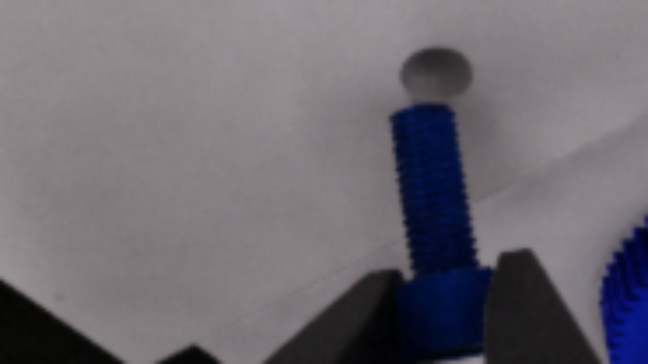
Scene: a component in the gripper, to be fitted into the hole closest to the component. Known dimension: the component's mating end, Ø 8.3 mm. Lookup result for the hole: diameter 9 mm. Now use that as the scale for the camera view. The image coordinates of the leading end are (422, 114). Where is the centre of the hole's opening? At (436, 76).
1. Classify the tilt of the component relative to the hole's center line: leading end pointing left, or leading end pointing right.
Left
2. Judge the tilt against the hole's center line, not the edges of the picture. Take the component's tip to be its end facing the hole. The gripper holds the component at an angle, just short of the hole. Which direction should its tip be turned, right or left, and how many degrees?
Right, 7 degrees
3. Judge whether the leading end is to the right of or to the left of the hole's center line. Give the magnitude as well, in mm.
Left, 2.0 mm
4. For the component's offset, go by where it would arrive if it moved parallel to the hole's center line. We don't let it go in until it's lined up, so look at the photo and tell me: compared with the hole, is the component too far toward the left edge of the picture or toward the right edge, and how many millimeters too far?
Toward the left edge, 2.0 mm
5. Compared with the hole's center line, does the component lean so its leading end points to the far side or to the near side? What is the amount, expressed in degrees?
Near side, 27°
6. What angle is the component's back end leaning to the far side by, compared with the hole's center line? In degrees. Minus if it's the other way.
27
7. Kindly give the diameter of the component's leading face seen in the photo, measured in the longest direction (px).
66 px
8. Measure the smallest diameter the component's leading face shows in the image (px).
21 px
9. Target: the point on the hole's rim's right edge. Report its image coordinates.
(472, 75)
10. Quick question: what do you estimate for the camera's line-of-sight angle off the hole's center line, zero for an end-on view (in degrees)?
42°
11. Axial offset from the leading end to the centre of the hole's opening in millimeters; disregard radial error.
6.6 mm
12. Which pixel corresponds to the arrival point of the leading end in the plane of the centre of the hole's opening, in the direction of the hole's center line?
(421, 78)
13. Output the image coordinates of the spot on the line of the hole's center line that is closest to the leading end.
(438, 112)
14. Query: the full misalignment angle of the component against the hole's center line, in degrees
28°
